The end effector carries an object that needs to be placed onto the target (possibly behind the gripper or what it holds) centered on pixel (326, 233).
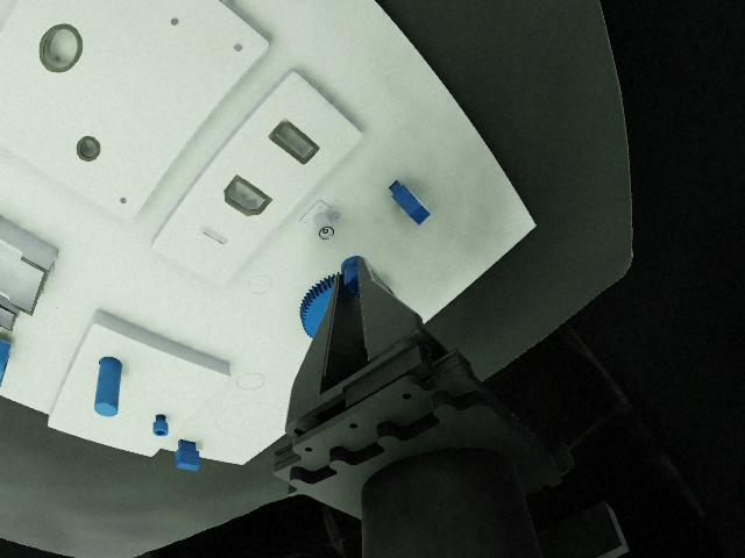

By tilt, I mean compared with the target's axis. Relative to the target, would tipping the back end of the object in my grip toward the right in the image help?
Yes
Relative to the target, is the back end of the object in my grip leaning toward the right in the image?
No
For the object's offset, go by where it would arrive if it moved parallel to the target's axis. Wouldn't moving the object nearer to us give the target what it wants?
Yes
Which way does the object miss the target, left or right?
right
